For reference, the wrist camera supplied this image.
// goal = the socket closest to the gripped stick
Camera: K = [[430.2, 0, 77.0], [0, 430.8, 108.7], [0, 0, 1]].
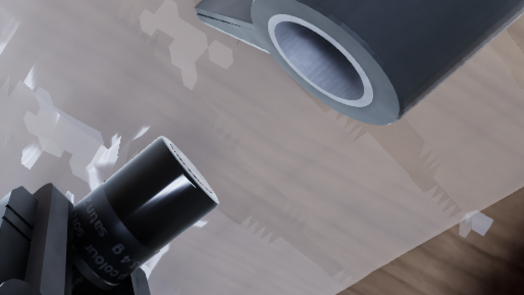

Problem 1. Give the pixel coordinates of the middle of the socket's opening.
(316, 61)
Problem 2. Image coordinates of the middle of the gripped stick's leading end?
(191, 167)
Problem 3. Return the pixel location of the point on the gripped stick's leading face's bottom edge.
(221, 203)
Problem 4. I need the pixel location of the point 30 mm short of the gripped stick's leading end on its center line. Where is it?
(84, 252)
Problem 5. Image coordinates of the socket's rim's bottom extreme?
(359, 99)
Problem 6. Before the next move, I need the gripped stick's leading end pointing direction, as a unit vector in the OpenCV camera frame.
[0.73, -0.65, -0.20]
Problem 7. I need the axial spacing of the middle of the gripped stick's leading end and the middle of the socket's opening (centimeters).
3.10 cm
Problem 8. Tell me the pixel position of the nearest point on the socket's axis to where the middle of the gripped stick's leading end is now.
(193, 168)
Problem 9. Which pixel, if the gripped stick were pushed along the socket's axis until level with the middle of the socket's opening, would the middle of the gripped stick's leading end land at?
(308, 64)
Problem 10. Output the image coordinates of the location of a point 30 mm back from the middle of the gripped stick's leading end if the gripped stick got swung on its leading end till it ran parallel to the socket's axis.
(84, 261)
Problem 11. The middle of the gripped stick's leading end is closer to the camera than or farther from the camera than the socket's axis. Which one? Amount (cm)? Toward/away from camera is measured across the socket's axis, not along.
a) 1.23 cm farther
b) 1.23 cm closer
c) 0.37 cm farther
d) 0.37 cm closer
c
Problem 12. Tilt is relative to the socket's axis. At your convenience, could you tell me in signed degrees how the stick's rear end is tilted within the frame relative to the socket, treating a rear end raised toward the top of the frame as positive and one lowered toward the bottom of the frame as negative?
+3°
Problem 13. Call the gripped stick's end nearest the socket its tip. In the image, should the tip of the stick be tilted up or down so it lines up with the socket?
up
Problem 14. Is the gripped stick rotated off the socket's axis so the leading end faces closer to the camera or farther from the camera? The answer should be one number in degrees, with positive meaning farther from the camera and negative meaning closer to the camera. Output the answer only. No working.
-7
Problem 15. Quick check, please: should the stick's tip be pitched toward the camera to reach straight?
No
